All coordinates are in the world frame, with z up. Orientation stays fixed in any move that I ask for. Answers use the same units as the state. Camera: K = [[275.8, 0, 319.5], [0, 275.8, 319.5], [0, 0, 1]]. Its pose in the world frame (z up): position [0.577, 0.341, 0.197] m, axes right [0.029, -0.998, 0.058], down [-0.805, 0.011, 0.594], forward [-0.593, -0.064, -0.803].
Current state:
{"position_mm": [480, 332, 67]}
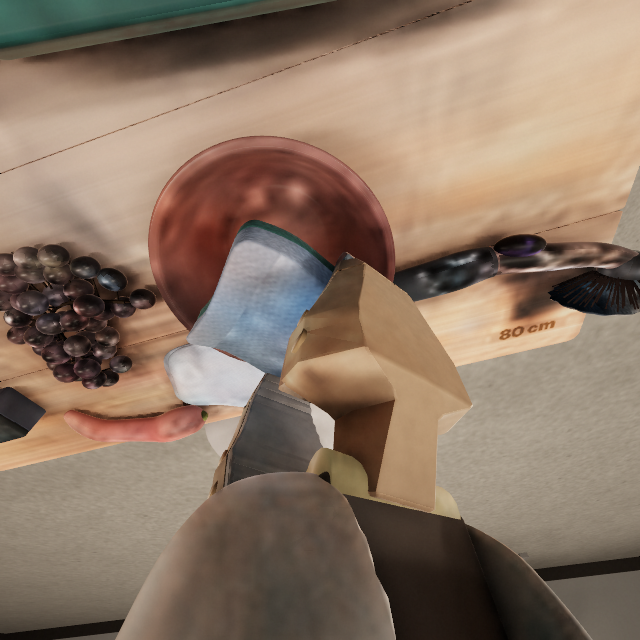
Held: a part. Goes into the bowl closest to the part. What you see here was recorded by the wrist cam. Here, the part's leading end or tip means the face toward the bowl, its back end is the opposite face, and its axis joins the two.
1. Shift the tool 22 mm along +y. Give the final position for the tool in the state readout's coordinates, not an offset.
[480, 354, 67]
